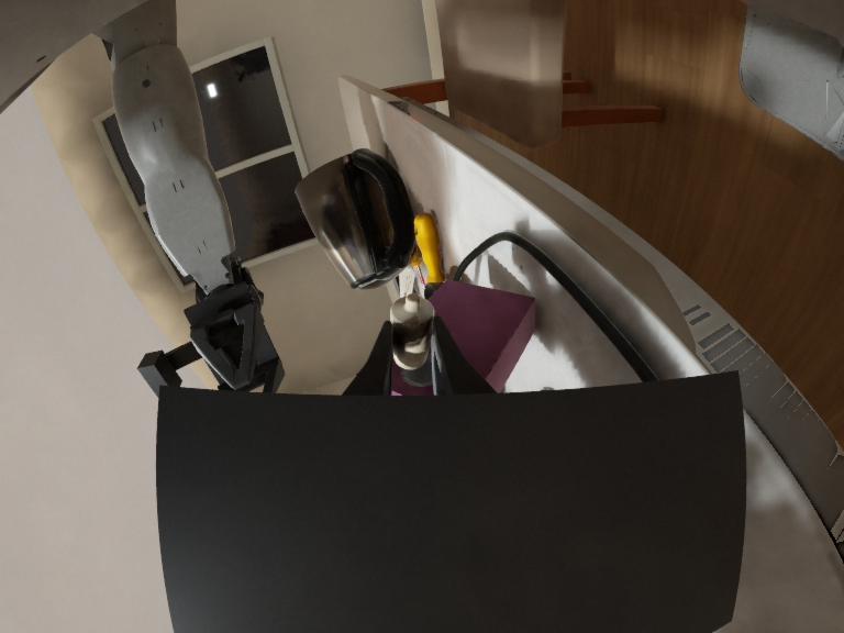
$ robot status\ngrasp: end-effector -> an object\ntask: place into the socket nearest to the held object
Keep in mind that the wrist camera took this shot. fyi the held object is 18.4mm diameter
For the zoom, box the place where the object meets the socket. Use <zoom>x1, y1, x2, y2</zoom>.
<zoom>330, 260, 500, 430</zoom>
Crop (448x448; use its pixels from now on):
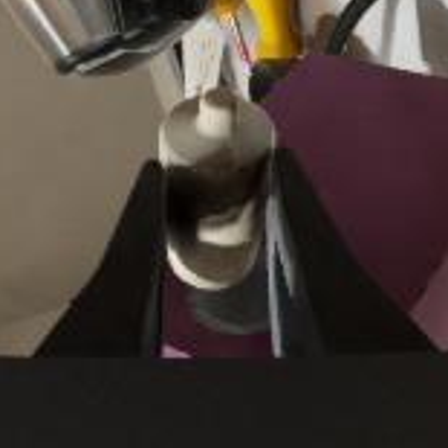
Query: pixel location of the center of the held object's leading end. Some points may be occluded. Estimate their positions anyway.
(211, 257)
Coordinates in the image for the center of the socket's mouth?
(248, 286)
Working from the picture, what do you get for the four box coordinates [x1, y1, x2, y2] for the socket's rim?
[197, 250, 298, 325]
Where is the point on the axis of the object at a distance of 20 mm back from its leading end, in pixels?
(215, 182)
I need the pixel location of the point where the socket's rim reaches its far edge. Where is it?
(239, 252)
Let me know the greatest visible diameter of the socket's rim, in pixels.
102 px
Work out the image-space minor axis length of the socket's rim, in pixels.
72 px
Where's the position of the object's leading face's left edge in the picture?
(168, 262)
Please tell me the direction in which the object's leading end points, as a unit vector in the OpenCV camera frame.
[-0.06, 0.70, 0.71]
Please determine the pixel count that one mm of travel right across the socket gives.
5.3
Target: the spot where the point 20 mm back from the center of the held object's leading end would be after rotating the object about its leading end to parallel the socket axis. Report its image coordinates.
(189, 172)
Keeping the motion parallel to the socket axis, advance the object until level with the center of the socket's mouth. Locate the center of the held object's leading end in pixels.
(220, 290)
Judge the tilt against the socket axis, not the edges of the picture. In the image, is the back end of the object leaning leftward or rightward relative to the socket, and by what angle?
Rightward, 11°
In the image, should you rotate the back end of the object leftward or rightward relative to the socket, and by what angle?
Leftward, 11°
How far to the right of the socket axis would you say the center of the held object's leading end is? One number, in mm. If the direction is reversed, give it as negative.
-5
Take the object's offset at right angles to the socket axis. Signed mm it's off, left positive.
5 mm
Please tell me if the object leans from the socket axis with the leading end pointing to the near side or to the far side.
Far side
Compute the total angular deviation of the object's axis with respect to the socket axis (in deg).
15°
